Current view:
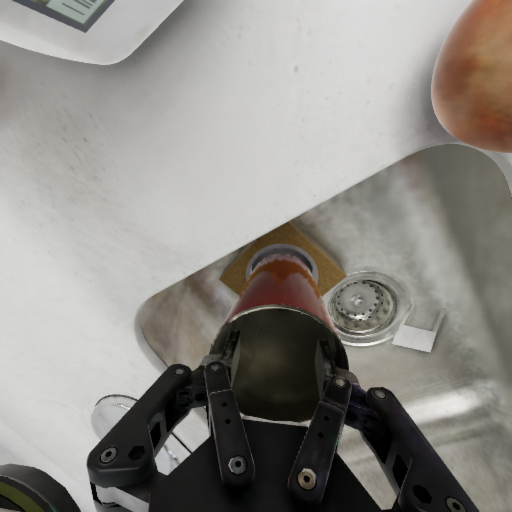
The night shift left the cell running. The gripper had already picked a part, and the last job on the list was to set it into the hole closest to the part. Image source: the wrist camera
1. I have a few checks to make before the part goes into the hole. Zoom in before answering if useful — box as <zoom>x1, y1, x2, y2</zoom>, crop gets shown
<zoom>160, 150, 410, 400</zoom>
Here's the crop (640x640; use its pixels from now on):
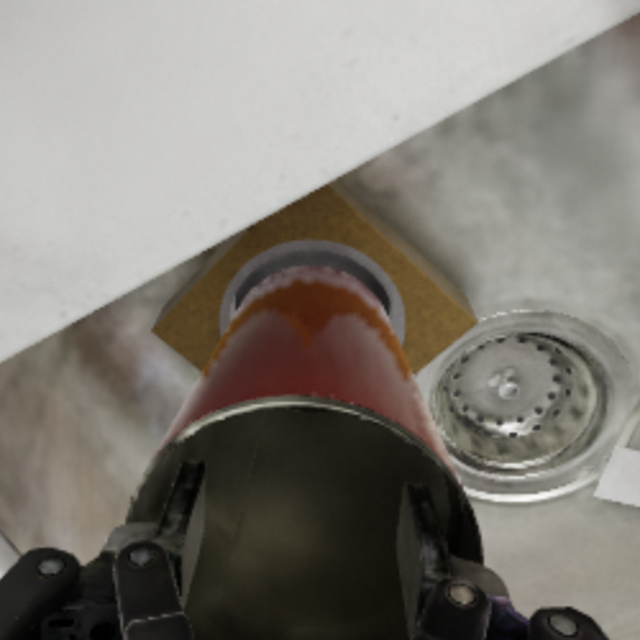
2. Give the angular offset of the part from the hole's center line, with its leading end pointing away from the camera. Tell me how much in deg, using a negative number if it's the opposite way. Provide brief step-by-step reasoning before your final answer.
If it were straight, the part would be seen about 28° from end-on
It's seen about 22° from end-on
Its back end leans 28 - 22 = 6° nearer to the camera, so its leading end points further from the camera
Final answer: 6
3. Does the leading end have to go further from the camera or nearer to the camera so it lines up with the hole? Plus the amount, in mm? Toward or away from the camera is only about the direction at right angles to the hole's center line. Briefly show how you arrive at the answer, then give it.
Leading end at x=310, y=340, hole at x=311, y=326
Gap along the axis ≈ 12.8 mm
Pushed straight in, it lands at x=311, y=327
Its miss has a component of 0.4 px further from the camera
Scale that way ≈ 1.96 px/mm
Offset = 0.4 / 1.96 = 0.2 mm
Final answer: Nearer, 0.2 mm
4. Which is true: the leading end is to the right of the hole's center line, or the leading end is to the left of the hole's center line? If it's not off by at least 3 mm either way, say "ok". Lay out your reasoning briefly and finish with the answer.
Leading end at x=310, y=340, hole at x=311, y=326
Gap along the axis ≈ 12.8 mm
Pushed straight in, it lands at x=311, y=327
Its miss has a component of 0.3 px to the right
Scale that way ≈ 2.21 px/mm
Offset = 0.3 / 2.21 = 0.1 mm
Final answer: ok
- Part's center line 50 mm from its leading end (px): x=308, y=392
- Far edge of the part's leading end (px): x=308, y=411
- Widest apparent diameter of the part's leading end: 158 px
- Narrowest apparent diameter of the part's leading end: 145 px
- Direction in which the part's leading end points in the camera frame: [0.11, -0.29, 0.95]
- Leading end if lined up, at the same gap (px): x=310, y=339
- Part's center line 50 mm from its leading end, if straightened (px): x=308, y=403
